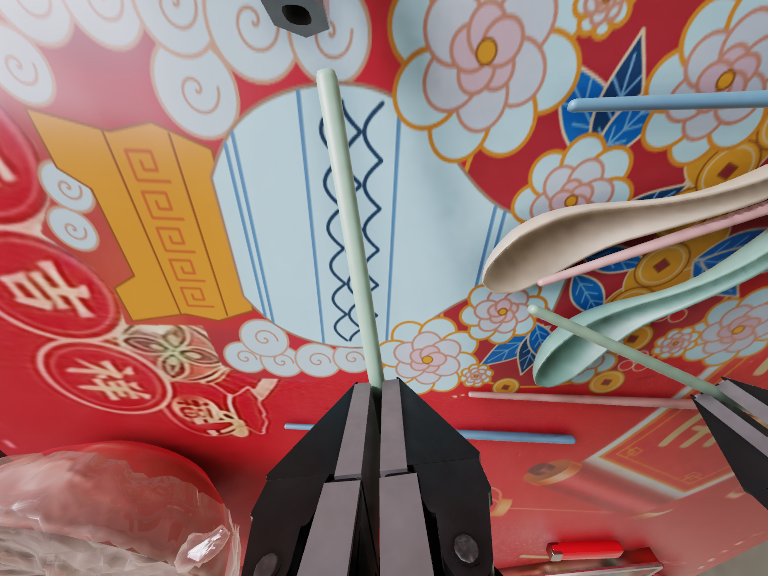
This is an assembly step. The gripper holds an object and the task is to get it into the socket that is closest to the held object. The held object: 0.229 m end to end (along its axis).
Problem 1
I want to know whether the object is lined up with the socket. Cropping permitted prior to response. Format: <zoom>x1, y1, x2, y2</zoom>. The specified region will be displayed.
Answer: <zoom>220, 0, 450, 230</zoom>
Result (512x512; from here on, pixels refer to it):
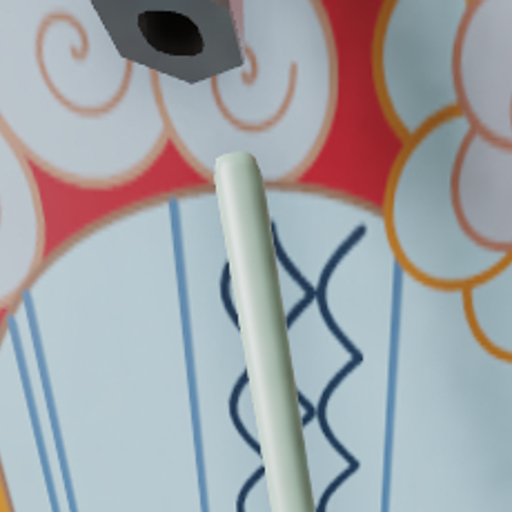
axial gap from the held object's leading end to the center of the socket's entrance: 11.5 mm
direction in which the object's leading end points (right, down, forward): [-0.14, -0.97, -0.22]
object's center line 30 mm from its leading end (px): [277, 410]
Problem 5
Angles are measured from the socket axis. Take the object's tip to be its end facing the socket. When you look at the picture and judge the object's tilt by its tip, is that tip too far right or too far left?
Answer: The tip is too far left.
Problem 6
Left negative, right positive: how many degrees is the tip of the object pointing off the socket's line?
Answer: -9°
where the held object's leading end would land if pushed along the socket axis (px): [233, 41]
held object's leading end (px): [236, 158]
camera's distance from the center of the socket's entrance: 10.0 cm
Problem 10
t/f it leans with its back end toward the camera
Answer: true
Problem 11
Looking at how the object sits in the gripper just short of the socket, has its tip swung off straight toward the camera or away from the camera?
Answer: Its tip has swung 7° away from the camera.
